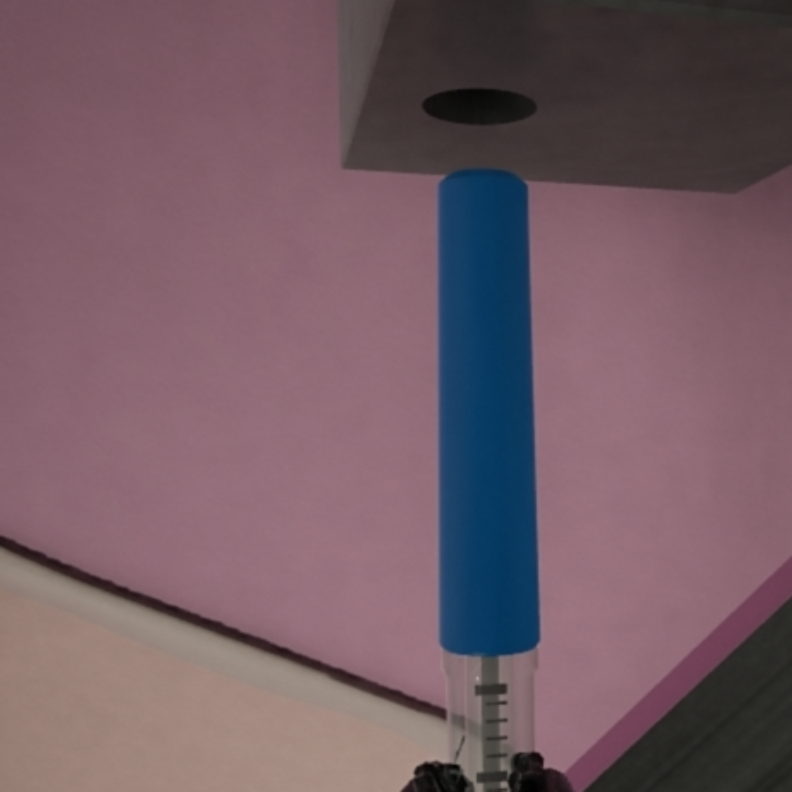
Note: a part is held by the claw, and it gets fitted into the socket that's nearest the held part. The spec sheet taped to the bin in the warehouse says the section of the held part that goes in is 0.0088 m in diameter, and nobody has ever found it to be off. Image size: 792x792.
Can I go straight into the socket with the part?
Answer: No. Shift the part 1.5 mm closer to the camera. Then guide it straight in.
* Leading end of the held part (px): (482, 176)
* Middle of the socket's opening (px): (479, 107)
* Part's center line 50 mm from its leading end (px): (491, 742)
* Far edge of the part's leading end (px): (482, 186)
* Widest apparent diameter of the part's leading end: 91 px
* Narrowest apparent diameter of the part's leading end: 21 px
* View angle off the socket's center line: 73 deg
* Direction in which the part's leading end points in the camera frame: [-0.01, -0.99, -0.11]
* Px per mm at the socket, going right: 11.9
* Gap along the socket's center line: 5.3 mm
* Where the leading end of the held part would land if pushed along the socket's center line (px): (481, 113)
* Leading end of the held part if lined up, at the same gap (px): (480, 172)
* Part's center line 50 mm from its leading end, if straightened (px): (487, 745)
